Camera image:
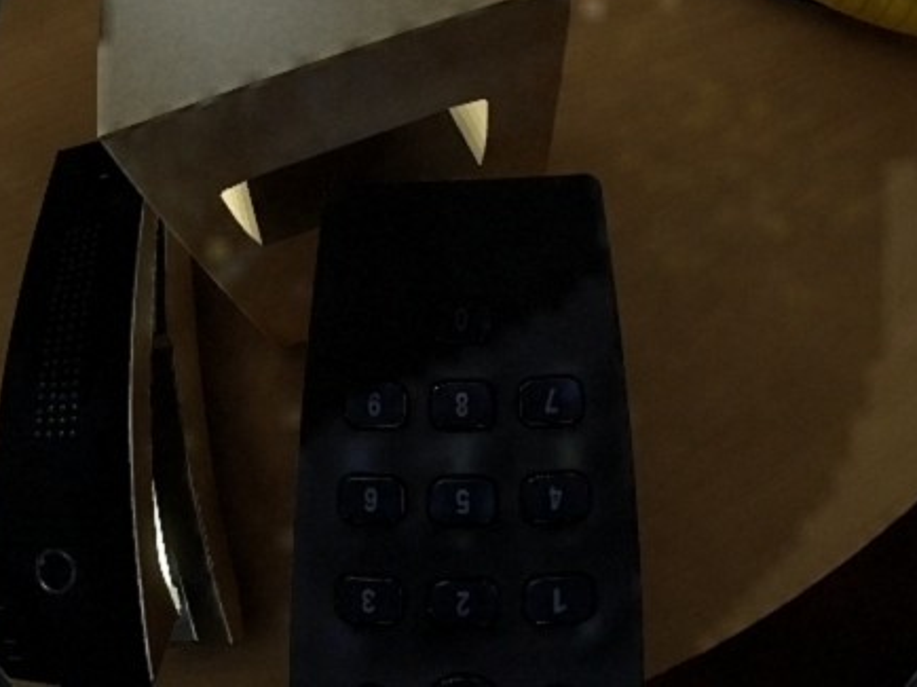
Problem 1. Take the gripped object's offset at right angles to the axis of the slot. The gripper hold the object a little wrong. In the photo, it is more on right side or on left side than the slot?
Right side

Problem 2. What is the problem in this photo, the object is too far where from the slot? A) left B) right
B

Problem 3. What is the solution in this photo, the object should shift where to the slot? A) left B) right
A

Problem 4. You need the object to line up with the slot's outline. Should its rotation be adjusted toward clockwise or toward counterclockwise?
It should be adjusted toward clockwise.

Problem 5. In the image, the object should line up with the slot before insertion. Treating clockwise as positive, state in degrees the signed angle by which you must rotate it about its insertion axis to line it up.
+2°

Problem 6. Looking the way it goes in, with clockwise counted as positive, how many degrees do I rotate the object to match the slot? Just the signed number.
+2

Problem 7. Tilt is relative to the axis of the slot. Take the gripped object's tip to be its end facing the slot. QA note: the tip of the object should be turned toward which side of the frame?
Left
